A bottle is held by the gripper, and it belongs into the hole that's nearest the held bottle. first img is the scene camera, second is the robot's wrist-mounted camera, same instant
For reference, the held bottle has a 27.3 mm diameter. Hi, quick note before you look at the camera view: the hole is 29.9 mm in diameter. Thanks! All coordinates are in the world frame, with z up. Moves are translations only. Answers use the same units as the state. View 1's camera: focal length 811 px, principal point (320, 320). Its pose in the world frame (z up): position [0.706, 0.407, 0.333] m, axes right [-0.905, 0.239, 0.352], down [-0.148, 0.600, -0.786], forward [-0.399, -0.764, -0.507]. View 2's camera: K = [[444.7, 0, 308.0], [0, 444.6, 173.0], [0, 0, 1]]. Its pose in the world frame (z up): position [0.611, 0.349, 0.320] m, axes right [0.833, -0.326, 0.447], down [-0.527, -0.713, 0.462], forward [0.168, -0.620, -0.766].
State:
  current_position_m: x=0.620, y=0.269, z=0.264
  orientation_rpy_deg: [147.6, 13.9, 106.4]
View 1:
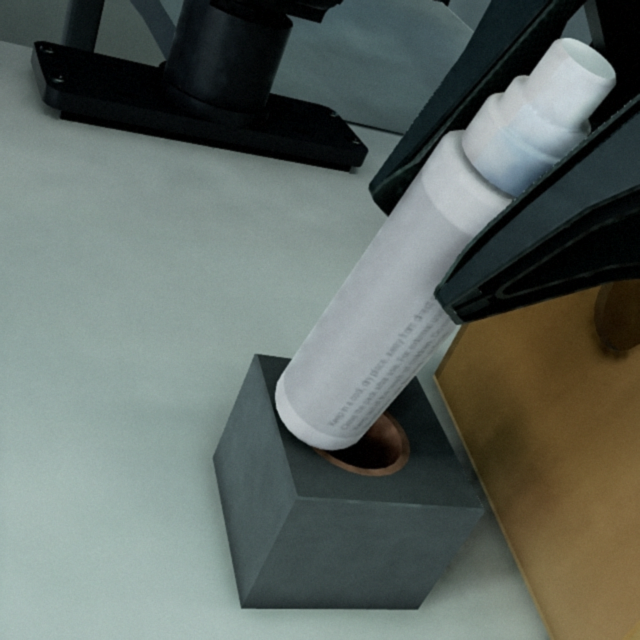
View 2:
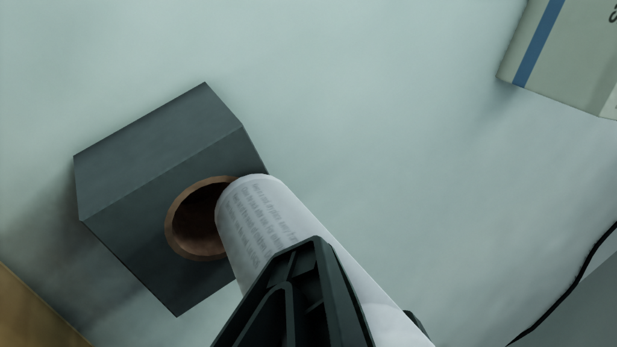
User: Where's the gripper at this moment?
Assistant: x=0.620, y=0.269, z=0.264
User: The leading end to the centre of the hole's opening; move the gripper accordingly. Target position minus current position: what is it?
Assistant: x=-0.013, y=0.001, z=-0.005
